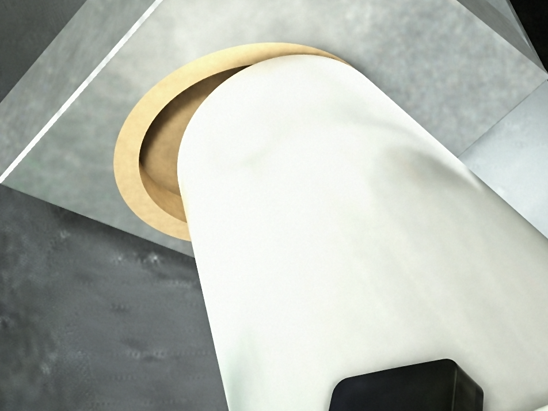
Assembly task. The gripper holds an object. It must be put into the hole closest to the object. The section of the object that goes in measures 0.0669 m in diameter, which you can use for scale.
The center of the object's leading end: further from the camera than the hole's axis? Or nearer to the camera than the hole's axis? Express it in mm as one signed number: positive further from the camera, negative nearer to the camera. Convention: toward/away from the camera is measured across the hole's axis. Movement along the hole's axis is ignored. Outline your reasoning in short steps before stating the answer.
Leading end at (285, 152), hole at (252, 152)
Gap along the axis ≈ 6.9 mm
Pushed straight in, it lands at (280, 137)
Its miss has a component of 6.3 px nearer to the camera
Scale that way ≈ 2.34 px/mm
Offset = 6.3 / 2.34 = 2.7 mm
Answer: -2.7
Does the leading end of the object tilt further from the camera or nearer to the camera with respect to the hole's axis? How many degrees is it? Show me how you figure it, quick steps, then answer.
Leading end at (285, 152)
50 mm back along its center line: (343, 251)
If it were straight, that would be at (331, 283)
The difference has a component of 22.5 px nearer to the camera
At about 2.35 px/mm, that's 22.5 / 2.35 = 9.6 mm
Its tail end leans asin(9.6 / 50) = 11° that way, so its leading end points further from the camera
Answer: further, 11°
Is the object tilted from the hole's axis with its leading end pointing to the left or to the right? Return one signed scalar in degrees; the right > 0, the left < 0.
-6
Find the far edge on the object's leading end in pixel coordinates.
(312, 231)
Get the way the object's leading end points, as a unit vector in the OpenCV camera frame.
[-0.34, -0.48, 0.81]
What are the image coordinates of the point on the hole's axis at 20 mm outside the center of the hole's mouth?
(267, 199)
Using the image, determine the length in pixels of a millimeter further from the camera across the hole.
2.3
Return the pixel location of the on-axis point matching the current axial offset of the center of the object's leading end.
(257, 168)
